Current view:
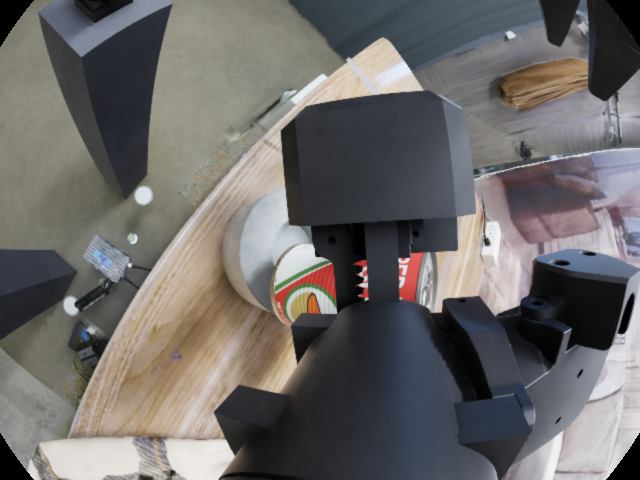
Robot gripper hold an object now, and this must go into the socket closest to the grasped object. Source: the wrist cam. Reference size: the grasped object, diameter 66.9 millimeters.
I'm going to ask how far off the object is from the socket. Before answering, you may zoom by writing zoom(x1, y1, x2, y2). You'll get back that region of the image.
zoom(120, 130, 470, 480)
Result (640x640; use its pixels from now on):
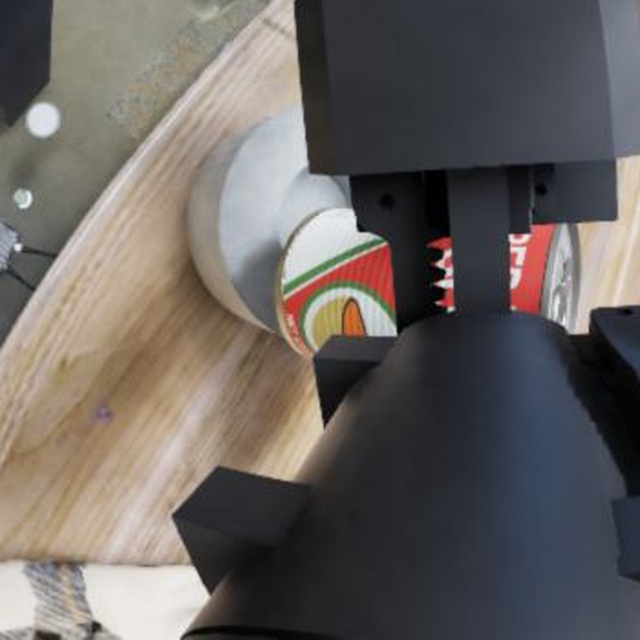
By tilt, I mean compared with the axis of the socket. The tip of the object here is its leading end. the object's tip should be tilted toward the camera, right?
no
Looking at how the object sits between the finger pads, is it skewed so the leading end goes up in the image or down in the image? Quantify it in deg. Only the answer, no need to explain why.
0.7 degrees up
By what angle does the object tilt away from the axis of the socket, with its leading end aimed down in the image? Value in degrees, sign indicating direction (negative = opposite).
-0.1
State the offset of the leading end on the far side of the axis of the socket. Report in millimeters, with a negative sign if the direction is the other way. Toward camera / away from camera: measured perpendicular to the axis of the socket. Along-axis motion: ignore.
-21
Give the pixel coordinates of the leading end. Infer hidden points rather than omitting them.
(328, 283)
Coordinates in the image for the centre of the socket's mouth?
(337, 223)
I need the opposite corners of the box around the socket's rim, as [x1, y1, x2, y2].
[278, 157, 387, 288]
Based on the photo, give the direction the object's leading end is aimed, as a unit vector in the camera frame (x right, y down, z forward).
[-0.83, -0.01, 0.56]
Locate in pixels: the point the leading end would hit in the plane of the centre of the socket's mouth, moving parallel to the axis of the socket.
(296, 277)
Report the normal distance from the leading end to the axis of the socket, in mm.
36
